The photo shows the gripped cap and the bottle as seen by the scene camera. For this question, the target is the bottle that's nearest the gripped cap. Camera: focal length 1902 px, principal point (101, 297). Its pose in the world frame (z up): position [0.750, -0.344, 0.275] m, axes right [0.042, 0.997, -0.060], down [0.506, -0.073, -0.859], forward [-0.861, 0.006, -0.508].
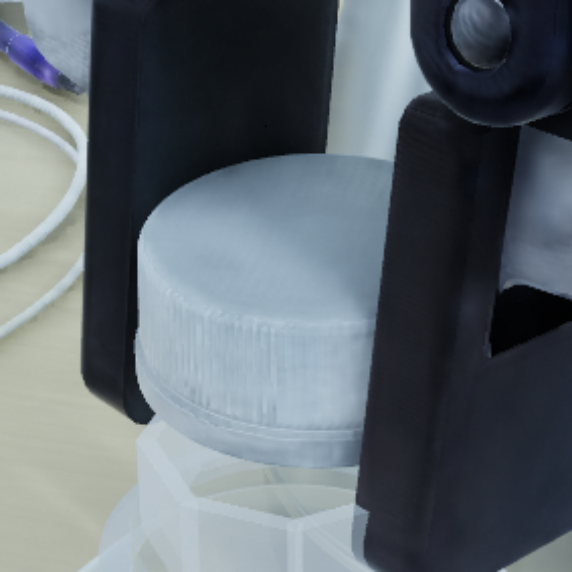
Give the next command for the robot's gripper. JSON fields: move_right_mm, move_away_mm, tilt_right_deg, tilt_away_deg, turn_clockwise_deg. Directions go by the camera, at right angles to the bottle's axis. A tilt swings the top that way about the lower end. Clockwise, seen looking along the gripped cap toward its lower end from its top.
{"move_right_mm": -2.2, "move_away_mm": -7.3, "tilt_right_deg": 0, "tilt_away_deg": 0, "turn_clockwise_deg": 0}
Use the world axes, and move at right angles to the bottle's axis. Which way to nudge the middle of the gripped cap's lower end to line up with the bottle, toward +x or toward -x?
+x
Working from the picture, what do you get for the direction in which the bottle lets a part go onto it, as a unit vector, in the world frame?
[0.00, 0.00, -1.00]
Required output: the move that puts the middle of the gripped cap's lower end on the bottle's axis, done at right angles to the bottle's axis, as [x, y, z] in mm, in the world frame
[6.9, -3.1, 0.0]
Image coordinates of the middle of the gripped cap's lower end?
(317, 363)
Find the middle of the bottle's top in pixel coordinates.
(289, 436)
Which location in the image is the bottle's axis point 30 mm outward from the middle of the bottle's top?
(285, 77)
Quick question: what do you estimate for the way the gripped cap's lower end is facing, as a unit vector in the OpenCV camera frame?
[0.07, 0.86, 0.51]
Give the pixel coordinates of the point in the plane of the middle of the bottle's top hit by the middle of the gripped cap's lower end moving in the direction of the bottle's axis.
(317, 384)
